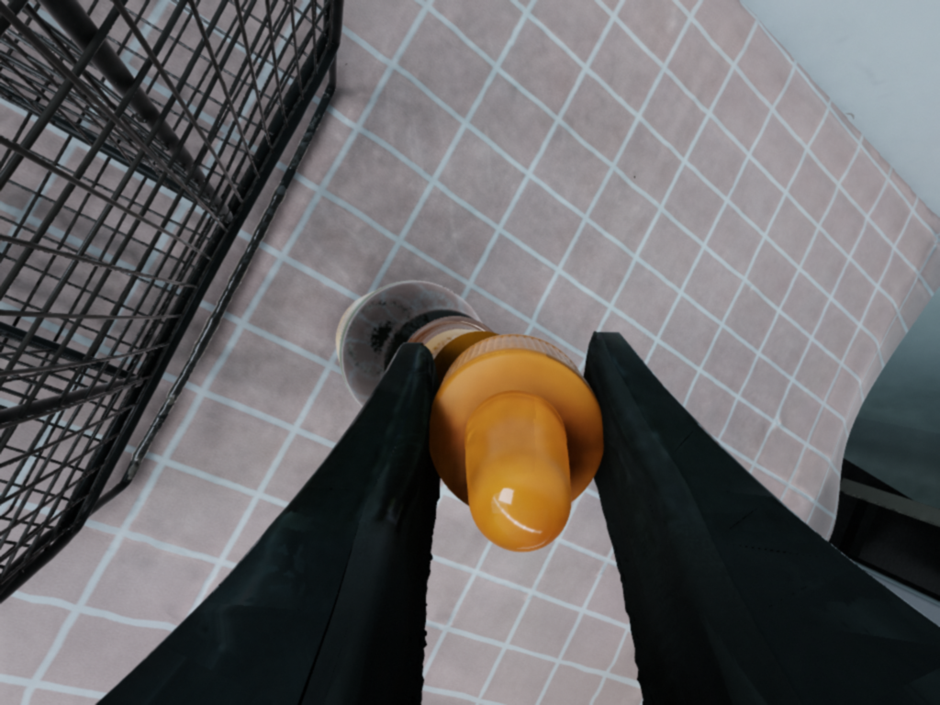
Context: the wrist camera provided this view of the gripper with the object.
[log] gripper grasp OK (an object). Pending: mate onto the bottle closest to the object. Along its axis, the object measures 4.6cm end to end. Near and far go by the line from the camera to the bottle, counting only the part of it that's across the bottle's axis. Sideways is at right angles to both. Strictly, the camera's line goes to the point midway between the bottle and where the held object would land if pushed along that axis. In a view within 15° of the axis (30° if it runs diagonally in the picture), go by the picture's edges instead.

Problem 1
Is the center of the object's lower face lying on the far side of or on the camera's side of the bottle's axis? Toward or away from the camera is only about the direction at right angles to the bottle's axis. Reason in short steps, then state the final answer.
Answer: Leading end at (512, 408), bottle at (480, 387)
Gap along the axis ≈ 8.6 mm
Pushed straight on, it lands at (496, 400)
Its miss has a component of 20.9 px away from the camera
Scale that way ≈ 3.99 px/mm
Offset = 20.9 / 3.99 = 5.2 mm
Answer: far side
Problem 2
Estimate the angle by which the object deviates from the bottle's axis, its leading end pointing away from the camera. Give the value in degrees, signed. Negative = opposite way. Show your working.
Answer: Leading end at (512, 408)
30 mm back along its center line: (515, 462)
If it were straight, that would be at (599, 453)
The difference has a component of 61.0 px towards the camera
At about 5.89 px/mm, that's 61.0 / 5.89 = 10.4 mm
Its rear end leans asin(10.4 / 30) = 20° that way, so its leading end points away from the camera
Answer: 20
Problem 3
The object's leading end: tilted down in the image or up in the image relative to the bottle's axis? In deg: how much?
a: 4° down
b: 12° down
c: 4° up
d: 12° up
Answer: d
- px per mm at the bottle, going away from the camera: 4.1
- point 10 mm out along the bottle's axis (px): (497, 395)
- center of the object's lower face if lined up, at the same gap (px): (494, 394)
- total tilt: 24°
